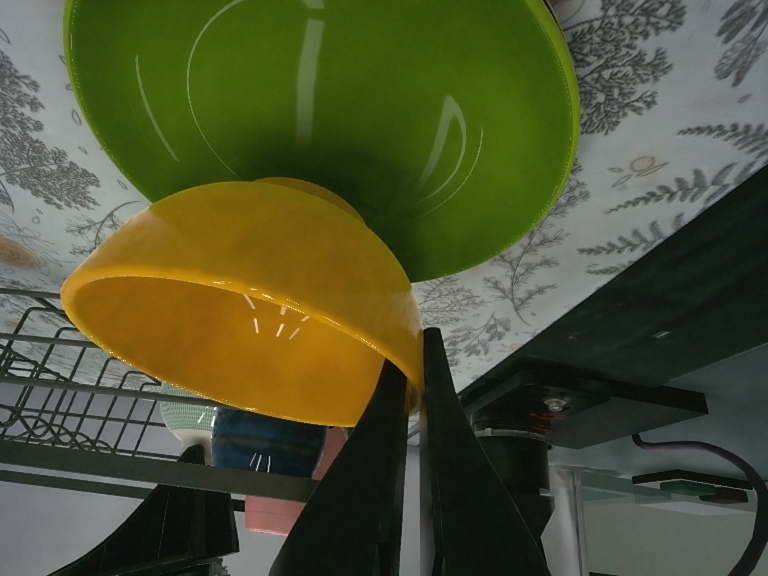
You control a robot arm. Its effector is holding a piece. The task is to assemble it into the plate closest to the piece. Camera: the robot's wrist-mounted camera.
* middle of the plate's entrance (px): (323, 164)
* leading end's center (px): (303, 225)
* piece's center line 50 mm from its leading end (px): (260, 343)
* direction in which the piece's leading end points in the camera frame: [0.19, -0.84, 0.51]
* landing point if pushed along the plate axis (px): (304, 221)
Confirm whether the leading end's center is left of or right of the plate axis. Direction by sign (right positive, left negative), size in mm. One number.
-1.8
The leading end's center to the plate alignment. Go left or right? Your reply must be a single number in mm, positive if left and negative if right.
-1.8
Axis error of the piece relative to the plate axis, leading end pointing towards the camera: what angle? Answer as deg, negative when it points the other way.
-1
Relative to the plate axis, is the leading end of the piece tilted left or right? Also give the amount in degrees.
right, 5°
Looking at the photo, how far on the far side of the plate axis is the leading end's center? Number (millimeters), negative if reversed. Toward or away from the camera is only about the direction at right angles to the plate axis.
33.4
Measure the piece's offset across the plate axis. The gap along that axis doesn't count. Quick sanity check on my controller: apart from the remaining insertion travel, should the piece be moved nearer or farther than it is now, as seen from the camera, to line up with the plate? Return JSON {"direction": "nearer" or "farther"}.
{"direction": "nearer"}
